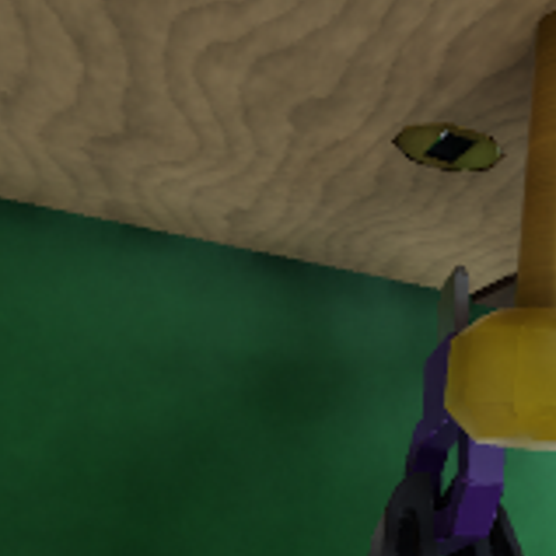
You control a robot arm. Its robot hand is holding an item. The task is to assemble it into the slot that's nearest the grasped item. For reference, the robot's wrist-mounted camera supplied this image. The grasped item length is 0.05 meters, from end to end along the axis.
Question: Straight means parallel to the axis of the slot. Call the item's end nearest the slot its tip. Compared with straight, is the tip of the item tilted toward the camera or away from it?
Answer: The tip is tilted 13° away from the camera.
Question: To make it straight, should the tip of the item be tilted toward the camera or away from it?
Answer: The tip should be tilted 13° toward the camera.
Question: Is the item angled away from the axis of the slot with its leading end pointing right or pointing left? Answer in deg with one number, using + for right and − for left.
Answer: -4
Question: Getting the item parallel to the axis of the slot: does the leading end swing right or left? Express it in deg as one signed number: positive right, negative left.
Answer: 4
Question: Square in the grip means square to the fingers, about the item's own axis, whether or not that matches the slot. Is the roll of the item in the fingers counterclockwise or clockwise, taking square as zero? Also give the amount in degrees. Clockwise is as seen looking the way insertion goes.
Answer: Can't tell exactly from this view: probably between 11° clockwise and 22° counterclockwise. A closer look or another angle would help.
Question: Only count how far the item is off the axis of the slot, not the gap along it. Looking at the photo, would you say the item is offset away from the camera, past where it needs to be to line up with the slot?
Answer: Yes
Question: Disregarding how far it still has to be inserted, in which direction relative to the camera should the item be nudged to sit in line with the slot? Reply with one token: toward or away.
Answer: toward
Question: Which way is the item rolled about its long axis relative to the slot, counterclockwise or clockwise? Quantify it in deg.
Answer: Can't tell exactly from this view: somewhere between 6° clockwise and 27° counterclockwise. A closer look or another angle would help.
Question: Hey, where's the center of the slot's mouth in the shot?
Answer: (448, 148)
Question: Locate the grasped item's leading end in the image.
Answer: (454, 273)
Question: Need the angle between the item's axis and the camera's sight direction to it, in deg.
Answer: 62°
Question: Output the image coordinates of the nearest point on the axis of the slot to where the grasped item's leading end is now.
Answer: (436, 261)
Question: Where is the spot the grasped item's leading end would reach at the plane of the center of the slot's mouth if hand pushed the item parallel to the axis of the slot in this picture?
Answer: (465, 165)
